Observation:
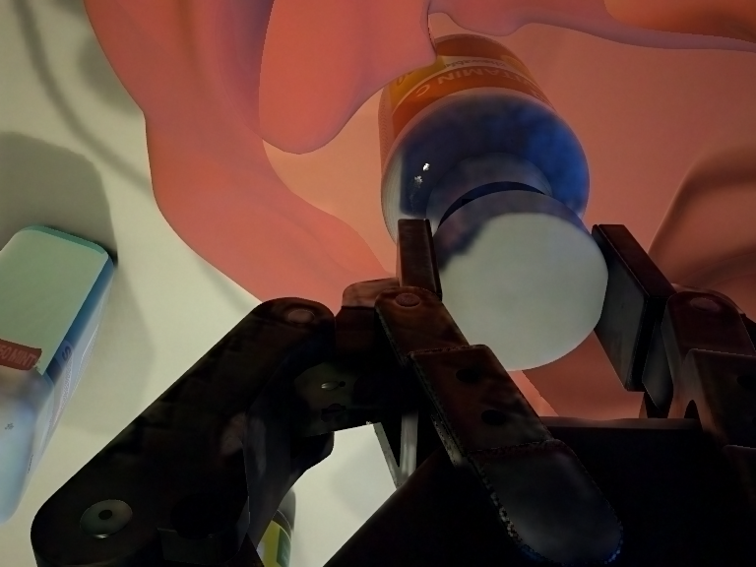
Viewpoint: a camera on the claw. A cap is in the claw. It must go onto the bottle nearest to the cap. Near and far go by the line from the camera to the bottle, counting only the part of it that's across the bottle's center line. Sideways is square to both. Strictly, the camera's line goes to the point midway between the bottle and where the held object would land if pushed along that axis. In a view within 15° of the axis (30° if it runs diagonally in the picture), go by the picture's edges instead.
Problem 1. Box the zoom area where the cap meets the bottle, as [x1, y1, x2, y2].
[360, 140, 610, 390]
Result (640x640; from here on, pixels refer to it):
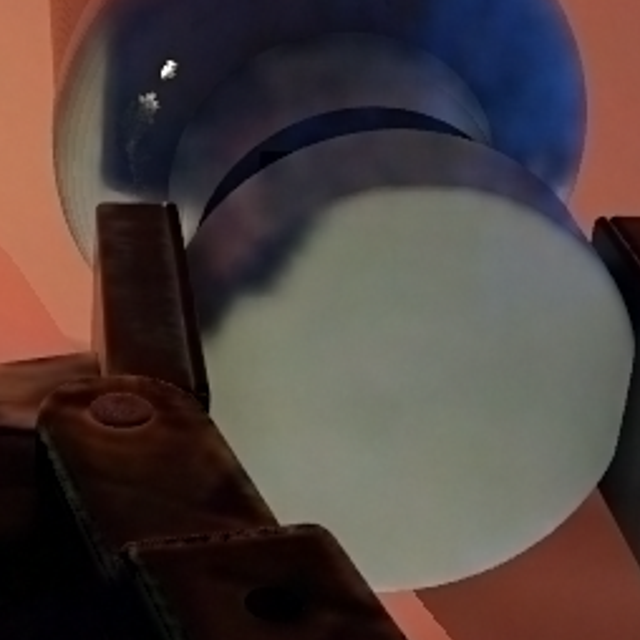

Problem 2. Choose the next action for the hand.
Tilt the cap's tail end 4 degrees away from the viewer, pivoting on its leading end. Move the cap 2 mm toward the viewer. Then push it straight on.

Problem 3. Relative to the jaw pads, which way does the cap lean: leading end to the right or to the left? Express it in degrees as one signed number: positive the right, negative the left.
0

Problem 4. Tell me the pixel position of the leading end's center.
(378, 336)

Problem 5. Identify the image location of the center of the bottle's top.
(356, 258)

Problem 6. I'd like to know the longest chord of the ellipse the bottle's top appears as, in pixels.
335

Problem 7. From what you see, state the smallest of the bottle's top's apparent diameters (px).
281

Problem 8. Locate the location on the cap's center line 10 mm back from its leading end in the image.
(398, 389)

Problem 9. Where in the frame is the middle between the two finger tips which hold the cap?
(370, 305)

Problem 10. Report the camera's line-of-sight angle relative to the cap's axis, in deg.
29

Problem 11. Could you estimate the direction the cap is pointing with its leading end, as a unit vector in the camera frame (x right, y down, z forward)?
[-0.01, -0.47, 0.88]

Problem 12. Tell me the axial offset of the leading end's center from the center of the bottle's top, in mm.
11

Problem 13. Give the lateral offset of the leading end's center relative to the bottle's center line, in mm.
2
